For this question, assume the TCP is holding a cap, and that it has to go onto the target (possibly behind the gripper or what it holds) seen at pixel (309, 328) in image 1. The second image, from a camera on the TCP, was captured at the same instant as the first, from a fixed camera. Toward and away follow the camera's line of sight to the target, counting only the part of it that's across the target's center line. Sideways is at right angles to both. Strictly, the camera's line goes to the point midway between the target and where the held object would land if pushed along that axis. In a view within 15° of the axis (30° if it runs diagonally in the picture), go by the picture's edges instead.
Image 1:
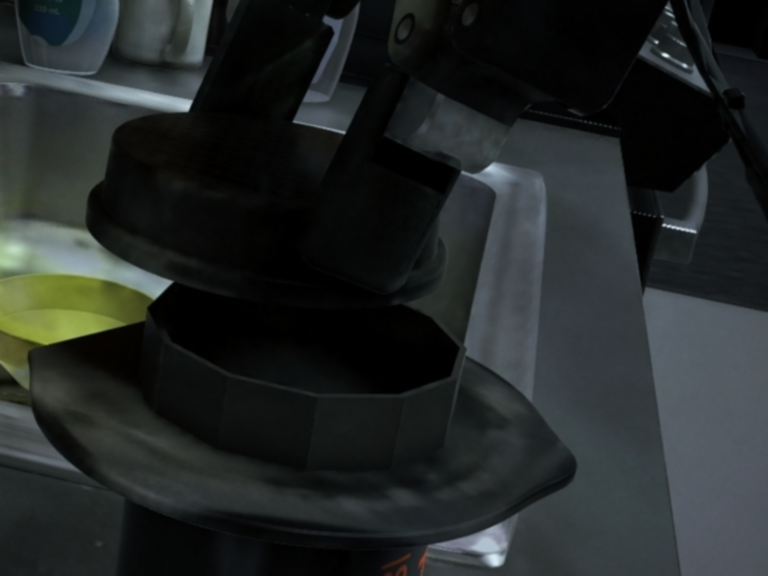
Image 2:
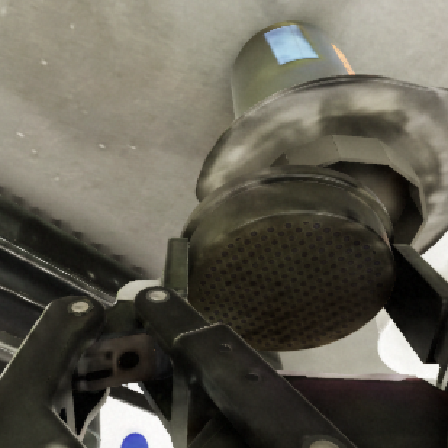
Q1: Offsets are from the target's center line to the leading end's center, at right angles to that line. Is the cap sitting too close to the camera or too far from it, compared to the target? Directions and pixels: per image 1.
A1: Too far

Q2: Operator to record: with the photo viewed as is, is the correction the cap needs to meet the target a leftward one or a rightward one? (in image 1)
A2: Rightward

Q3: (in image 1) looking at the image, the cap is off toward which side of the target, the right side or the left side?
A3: the left side
